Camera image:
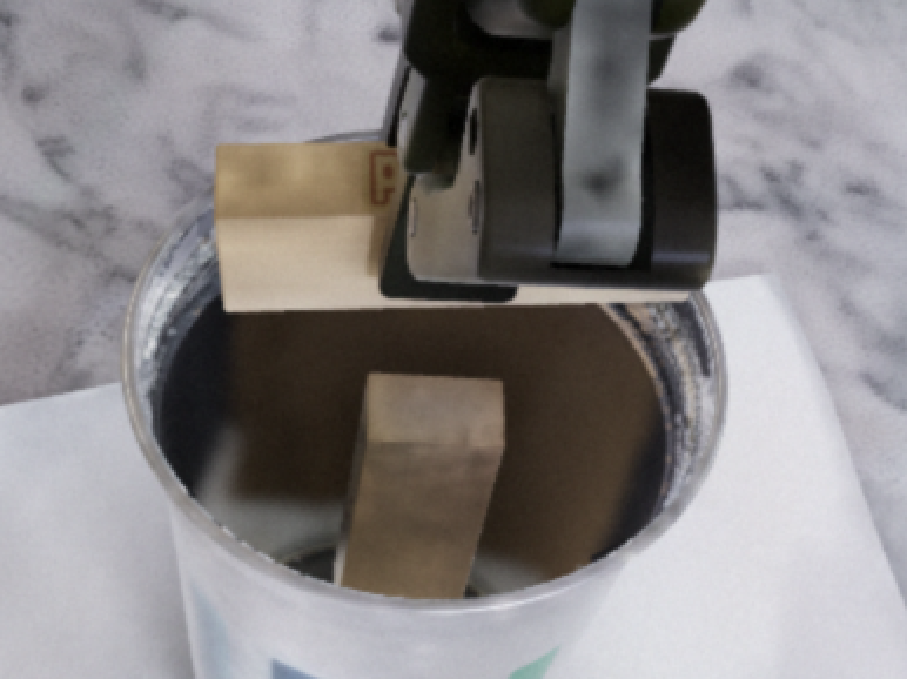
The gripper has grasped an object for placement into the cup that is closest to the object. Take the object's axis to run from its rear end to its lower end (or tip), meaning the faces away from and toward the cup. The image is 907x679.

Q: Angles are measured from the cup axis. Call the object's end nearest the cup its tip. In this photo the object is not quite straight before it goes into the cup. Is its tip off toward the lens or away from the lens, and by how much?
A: Away from the lens, 3°
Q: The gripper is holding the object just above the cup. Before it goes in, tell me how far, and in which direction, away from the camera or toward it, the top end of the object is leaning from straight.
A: 3 degrees, toward the camera
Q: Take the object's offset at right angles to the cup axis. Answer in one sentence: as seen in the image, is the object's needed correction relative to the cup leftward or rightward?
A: Its needed correction is leftward.
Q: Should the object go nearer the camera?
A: Yes
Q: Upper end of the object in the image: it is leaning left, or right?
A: left
